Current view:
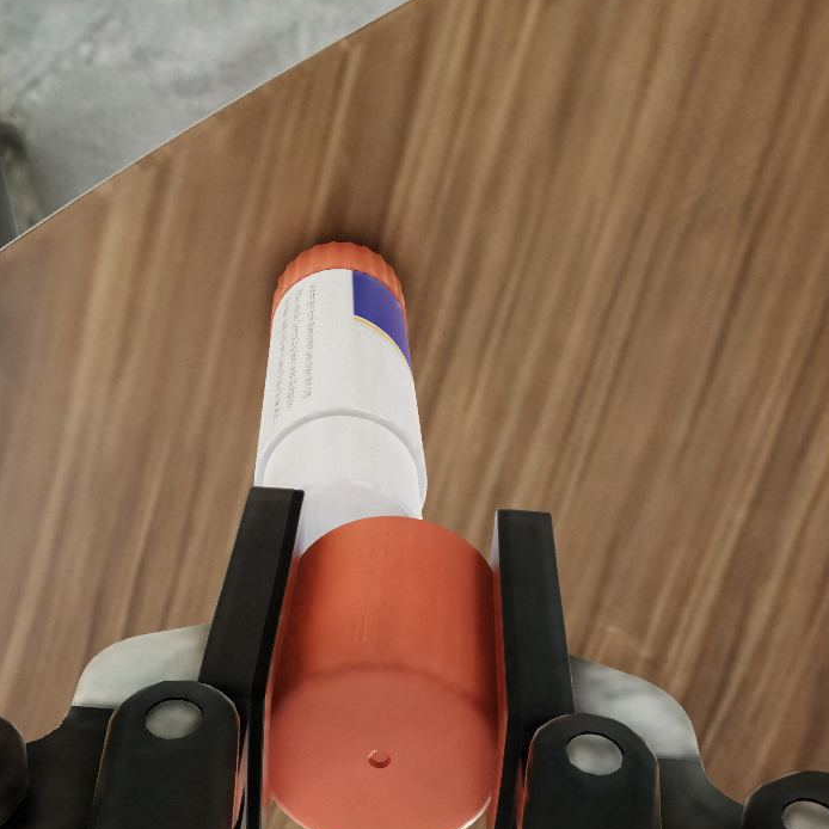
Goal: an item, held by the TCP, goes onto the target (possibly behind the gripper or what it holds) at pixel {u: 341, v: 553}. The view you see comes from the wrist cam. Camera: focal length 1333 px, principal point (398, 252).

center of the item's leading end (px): (394, 608)
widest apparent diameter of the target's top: 169 px
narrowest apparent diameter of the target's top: 146 px
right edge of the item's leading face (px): (503, 609)
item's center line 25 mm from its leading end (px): (379, 754)
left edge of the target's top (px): (256, 558)
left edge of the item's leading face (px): (285, 607)
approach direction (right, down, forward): [-0.05, -0.32, 0.95]
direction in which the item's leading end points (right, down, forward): [0.06, -0.37, 0.93]
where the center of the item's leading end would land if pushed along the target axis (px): (387, 528)

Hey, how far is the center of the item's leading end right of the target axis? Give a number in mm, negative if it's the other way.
+6.4

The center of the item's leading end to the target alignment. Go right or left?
left

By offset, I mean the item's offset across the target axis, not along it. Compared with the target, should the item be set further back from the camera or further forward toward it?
Further back

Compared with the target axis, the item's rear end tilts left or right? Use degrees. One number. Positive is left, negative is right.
+6

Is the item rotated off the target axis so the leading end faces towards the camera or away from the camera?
towards

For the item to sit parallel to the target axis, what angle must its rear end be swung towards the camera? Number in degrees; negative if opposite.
+3
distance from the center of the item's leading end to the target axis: 7.4 mm
